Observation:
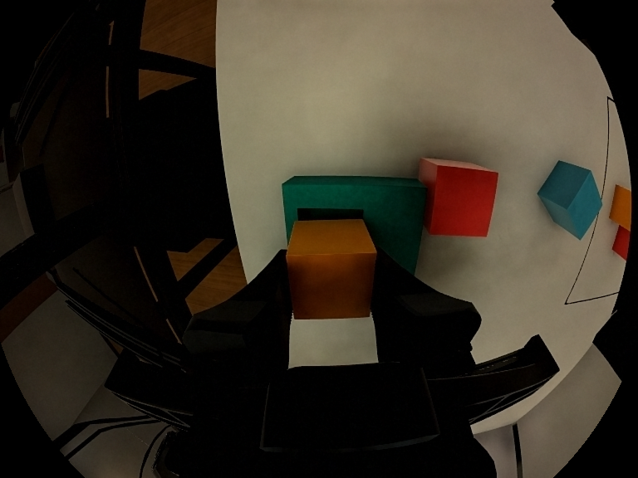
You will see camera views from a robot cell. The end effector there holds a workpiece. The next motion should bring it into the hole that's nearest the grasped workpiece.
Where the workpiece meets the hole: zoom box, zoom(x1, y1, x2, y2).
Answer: zoom(270, 190, 400, 320)
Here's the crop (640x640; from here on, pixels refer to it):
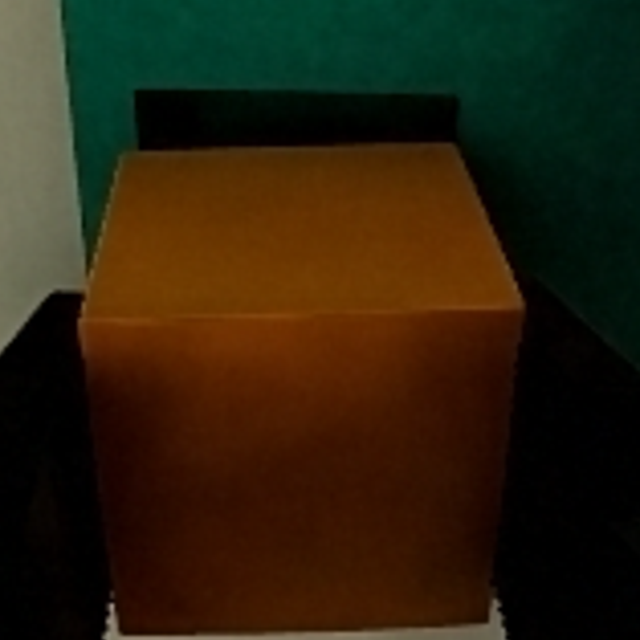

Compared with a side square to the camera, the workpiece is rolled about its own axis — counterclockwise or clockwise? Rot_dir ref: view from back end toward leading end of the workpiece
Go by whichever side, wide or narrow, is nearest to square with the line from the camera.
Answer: clockwise

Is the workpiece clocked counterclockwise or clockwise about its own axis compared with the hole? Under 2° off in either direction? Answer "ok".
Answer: ok

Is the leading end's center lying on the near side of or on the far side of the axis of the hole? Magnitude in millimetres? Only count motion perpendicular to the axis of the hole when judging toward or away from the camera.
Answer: 3.6 mm to the far side

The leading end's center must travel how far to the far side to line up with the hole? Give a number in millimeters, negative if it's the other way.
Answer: -3.6

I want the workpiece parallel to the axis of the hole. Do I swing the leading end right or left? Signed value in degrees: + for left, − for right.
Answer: -9

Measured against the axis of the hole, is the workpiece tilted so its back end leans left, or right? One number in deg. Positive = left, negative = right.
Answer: -9
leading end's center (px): (292, 291)
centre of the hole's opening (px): (297, 240)
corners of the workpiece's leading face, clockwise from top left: (120, 149), (457, 140), (442, 415), (146, 424)
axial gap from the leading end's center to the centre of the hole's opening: 7.2 mm
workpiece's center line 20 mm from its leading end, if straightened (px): (268, 376)
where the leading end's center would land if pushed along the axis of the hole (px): (299, 266)
